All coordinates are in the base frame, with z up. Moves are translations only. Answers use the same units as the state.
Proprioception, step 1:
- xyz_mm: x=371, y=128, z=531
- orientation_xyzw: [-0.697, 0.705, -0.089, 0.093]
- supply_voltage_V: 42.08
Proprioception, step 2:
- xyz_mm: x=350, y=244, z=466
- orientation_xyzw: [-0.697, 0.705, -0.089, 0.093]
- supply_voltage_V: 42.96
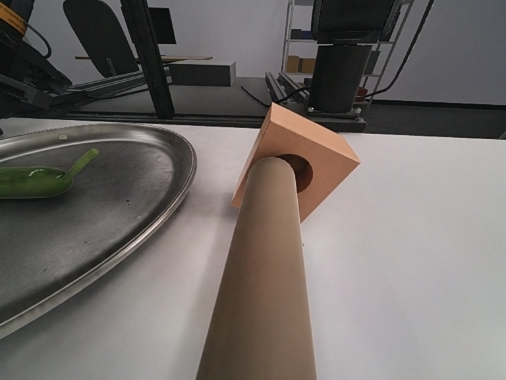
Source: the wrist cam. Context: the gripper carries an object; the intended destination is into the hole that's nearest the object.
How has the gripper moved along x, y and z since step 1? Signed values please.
x=-21, y=116, z=-65
